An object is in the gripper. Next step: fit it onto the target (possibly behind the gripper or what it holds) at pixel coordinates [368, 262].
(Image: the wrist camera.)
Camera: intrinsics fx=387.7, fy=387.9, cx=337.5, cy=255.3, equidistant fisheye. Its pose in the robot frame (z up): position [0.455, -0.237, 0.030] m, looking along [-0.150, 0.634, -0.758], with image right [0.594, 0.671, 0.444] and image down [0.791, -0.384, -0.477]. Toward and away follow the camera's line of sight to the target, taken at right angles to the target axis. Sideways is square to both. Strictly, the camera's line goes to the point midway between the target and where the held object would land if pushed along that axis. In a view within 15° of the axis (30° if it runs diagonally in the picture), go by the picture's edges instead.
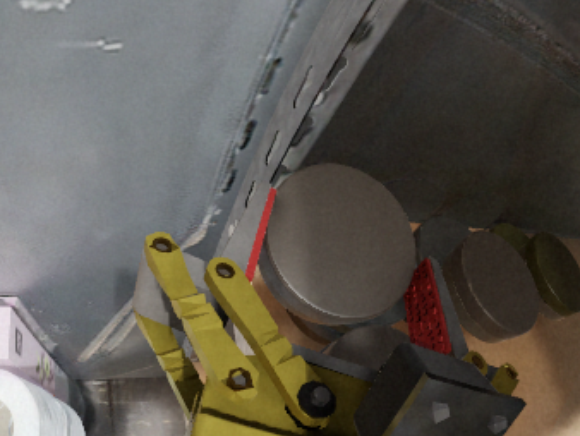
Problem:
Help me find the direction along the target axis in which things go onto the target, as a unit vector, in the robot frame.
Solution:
[0.00, 0.00, -1.00]

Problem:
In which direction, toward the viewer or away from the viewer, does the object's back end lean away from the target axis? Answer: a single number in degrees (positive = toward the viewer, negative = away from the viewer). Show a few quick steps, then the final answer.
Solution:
Leading end at (326, 252)
20 mm back along its center line: (342, 239)
If it were straight, that would be at (344, 232)
The difference has a component of 5.5 px toward the viewer
At about 1.53 px/mm, that's 5.5 / 1.53 = 3.6 mm
Its back end leans asin(3.6 / 20) = 10° that way, so its leading end points away from the viewer
Answer: 10

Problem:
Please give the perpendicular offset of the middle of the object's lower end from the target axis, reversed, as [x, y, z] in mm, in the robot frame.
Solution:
[14.3, 33.8, 0.0]

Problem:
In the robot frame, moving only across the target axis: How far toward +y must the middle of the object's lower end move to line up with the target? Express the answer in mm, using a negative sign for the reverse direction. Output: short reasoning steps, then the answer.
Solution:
Move to the right ≈ 20.5 mm, along [0.98, 0.19, 0.00]
Move away from the viewer ≈ 30.4 mm, along [-0.19, 0.98, 0.00]
y: 20.5 × 0.19 + 30.4 × 0.98 = 33.7 mm
Answer: 33.7

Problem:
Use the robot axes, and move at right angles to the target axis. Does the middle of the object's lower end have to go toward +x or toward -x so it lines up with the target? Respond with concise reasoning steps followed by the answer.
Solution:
Move to the right ≈ 20.5 mm, along [0.98, 0.19, 0.00]
Move away from the viewer ≈ 30.4 mm, along [-0.19, 0.98, 0.00]
x: 20.5 × 0.98 + 30.4 × -0.19 = 14.3 mm
Answer: +x

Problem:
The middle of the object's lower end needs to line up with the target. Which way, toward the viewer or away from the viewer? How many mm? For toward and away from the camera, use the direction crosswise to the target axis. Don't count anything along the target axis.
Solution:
30.4 mm away

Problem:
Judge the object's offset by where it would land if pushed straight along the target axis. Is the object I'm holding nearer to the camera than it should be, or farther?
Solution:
It's nearer than it should be.
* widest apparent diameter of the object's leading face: 146 px
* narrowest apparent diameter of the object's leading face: 127 px
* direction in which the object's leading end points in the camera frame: [-0.41, 0.30, 0.86]
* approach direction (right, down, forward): [-0.44, 0.48, 0.76]
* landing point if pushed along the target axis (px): (315, 266)
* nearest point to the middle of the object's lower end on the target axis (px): (382, 250)
